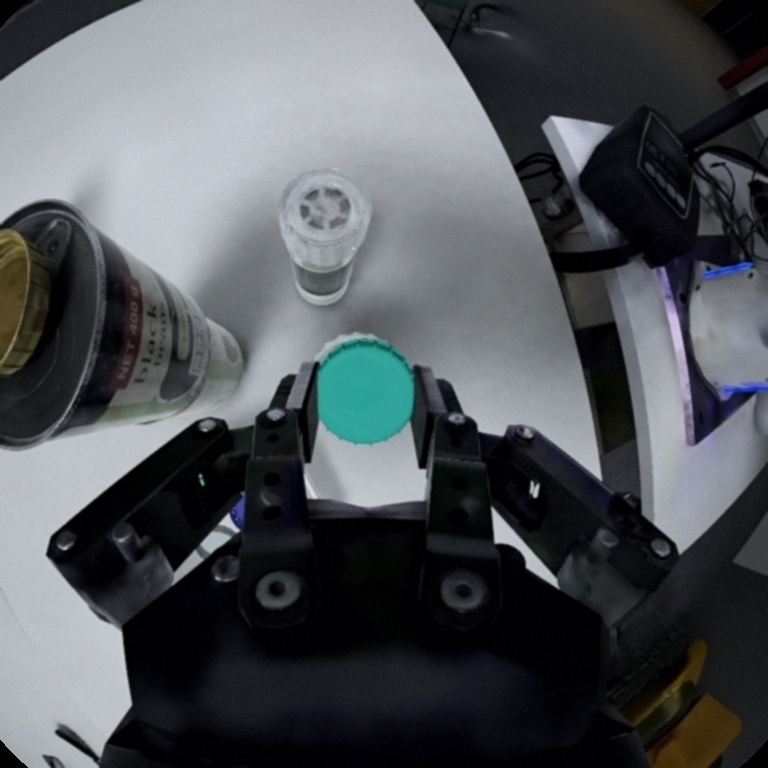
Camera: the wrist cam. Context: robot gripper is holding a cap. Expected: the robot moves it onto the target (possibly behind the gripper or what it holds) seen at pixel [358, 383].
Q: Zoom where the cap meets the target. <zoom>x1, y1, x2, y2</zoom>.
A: <zoom>240, 330, 450, 540</zoom>
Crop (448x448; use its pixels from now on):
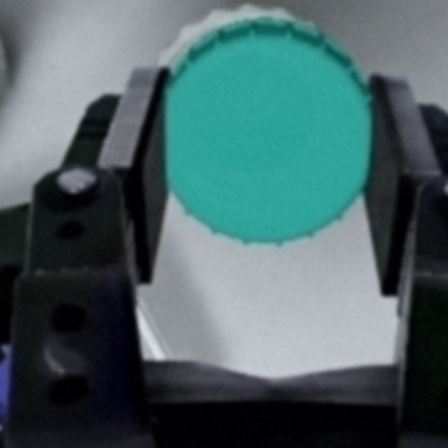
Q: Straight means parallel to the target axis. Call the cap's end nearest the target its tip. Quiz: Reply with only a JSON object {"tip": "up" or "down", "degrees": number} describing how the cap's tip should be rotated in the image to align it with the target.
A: {"tip": "down", "degrees": 16}
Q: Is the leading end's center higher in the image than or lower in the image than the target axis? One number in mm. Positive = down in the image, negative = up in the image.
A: +2
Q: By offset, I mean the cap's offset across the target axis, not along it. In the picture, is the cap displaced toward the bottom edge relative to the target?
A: Yes
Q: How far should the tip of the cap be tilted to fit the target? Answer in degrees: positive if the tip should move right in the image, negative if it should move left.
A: -6°
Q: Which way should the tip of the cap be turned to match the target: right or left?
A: Left
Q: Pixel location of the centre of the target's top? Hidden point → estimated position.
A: (252, 114)
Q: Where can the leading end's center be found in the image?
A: (266, 126)
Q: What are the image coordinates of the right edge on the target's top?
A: (362, 114)
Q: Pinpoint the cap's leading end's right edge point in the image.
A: (374, 129)
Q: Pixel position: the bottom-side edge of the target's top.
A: (253, 226)
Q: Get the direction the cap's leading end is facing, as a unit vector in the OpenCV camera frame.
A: [-0.05, -0.27, 0.96]
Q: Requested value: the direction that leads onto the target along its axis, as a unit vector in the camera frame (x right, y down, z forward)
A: [-0.17, 0.01, 0.99]
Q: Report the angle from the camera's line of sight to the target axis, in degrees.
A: 6
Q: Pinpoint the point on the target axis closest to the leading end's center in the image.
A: (262, 113)
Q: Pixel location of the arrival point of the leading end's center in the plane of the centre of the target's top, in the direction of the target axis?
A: (255, 126)
